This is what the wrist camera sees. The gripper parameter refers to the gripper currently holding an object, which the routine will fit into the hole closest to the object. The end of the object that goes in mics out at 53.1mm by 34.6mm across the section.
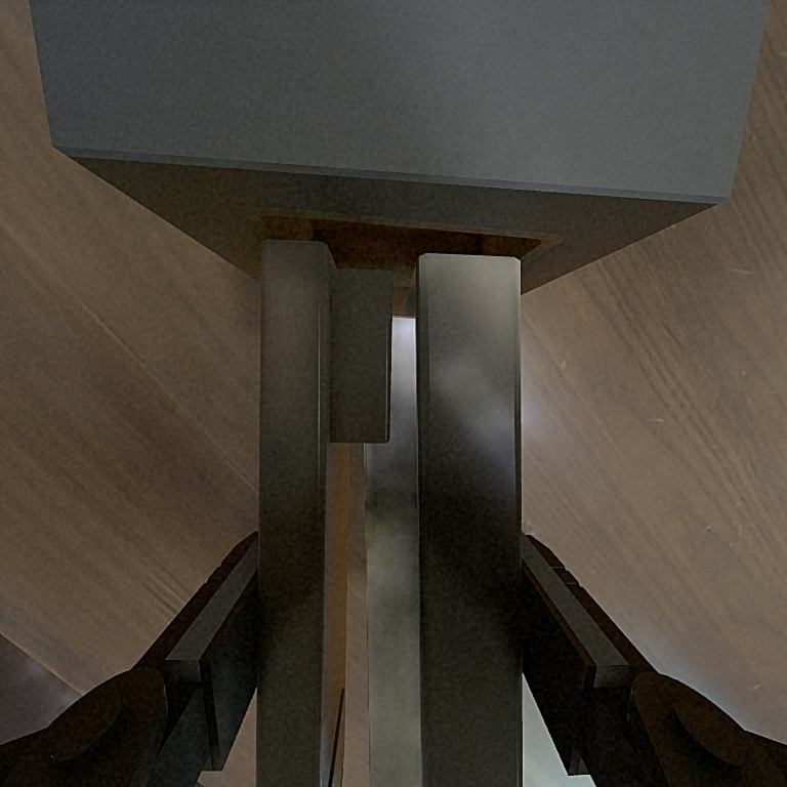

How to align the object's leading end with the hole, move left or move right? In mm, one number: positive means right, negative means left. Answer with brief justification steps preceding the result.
Leading end at (394, 283), hole at (402, 265)
Gap along the axis ≈ 4.5 mm
Pushed straight in, it lands at (394, 265)
Its miss has a component of 8.0 px left
Scale that way ≈ 3.79 px/mm
Offset = 8.0 / 3.79 = 2.1 mm
Answer: 2.1
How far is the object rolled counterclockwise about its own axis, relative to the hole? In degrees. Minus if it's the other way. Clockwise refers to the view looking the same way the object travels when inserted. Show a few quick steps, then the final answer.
Across its leading end, its midline runs from (294, 279) to (490, 287)
Matched to the hole, that would run from (293, 278) to (489, 288)
So it's rolled about 1° counterclockwise
Answer: 1
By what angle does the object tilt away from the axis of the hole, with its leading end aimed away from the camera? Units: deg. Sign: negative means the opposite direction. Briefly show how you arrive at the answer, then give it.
If it were straight, the object would be seen about 73° from end-on
It's seen about 66° from end-on
Its back end leans 73 - 66 = 7° closer to the camera, so its leading end points farther from the camera
Answer: 7
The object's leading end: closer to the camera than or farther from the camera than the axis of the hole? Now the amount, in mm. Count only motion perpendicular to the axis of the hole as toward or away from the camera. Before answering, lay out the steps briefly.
Leading end at (394, 283), hole at (402, 265)
Gap along the axis ≈ 4.5 mm
Pushed straight in, it lands at (394, 265)
Its miss has a component of 0.4 px farther from the camera
Scale that way ≈ 1.56 px/mm
Offset = 0.4 / 1.56 = 0.3 mm
Answer: Farther, 0.3 mm
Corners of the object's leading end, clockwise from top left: (258, 236), (531, 248), (467, 309), (314, 303)
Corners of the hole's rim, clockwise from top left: (257, 215), (555, 233), (476, 290), (314, 283)
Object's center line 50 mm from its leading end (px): (390, 469)
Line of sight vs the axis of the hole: 69°
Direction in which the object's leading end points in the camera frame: [0.02, -1.00, -0.02]
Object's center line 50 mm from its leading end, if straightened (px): (390, 461)
